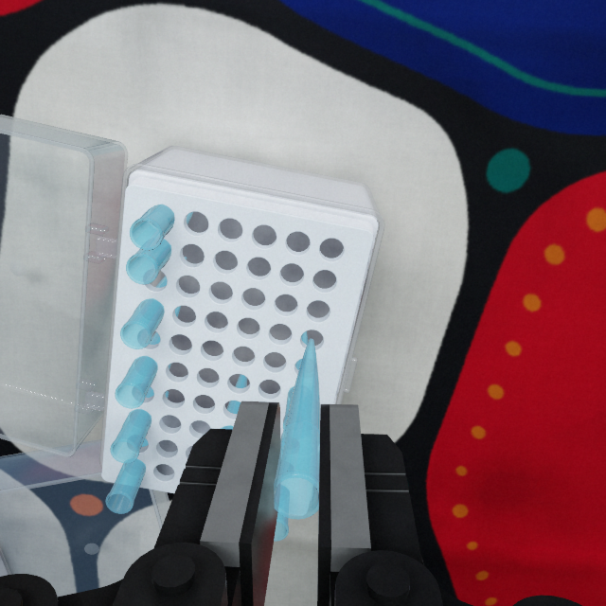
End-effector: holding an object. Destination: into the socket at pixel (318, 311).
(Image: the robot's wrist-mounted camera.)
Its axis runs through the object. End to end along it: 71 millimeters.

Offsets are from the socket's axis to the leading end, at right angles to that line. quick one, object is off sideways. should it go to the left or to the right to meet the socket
to the right

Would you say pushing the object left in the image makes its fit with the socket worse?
Yes

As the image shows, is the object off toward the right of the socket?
No

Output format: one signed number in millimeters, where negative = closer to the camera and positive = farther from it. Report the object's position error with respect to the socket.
-3.7

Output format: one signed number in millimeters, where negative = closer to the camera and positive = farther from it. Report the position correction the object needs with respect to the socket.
3.7

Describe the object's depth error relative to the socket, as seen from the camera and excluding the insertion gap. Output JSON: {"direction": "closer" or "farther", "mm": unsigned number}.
{"direction": "closer", "mm": 3.7}

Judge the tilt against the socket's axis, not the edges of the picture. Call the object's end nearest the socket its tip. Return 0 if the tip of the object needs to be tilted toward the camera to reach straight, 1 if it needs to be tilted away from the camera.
0

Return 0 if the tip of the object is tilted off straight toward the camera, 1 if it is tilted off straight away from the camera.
1

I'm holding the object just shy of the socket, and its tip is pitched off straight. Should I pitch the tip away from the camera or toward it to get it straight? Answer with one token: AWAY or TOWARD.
TOWARD
